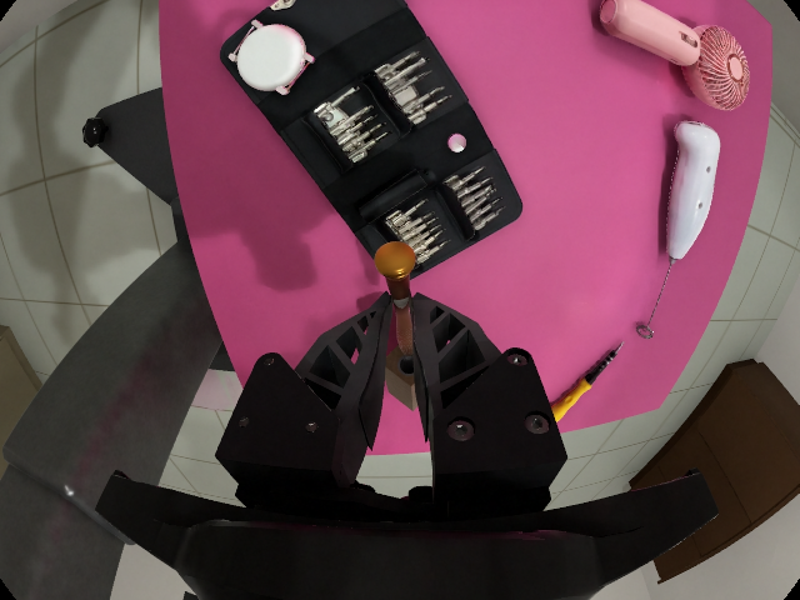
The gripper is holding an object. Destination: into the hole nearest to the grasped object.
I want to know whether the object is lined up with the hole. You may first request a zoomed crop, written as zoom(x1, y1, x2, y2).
zoom(360, 270, 490, 400)
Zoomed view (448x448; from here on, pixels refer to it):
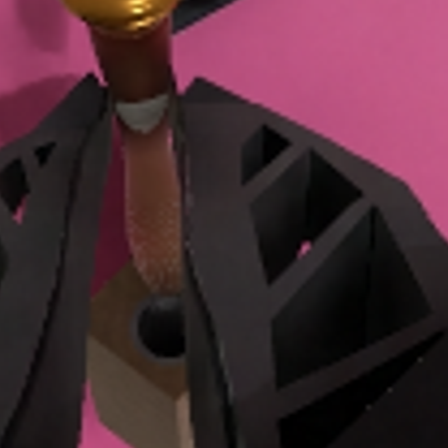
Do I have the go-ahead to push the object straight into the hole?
No. Swing the object's back end 6 degrees away from the camera, pivoting on its leading end. Shift the object 4.7 mm toward the camera. Then guide it straight in.
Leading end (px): x=166, y=281
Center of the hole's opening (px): x=170, y=327
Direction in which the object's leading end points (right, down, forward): [0.07, 0.46, 0.88]
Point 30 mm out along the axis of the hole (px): x=164, y=252
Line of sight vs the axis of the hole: 22 degrees
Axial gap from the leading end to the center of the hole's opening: 9.2 mm
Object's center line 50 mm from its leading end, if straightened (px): x=154, y=123
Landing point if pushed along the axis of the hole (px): x=168, y=302
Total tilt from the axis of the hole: 6 degrees
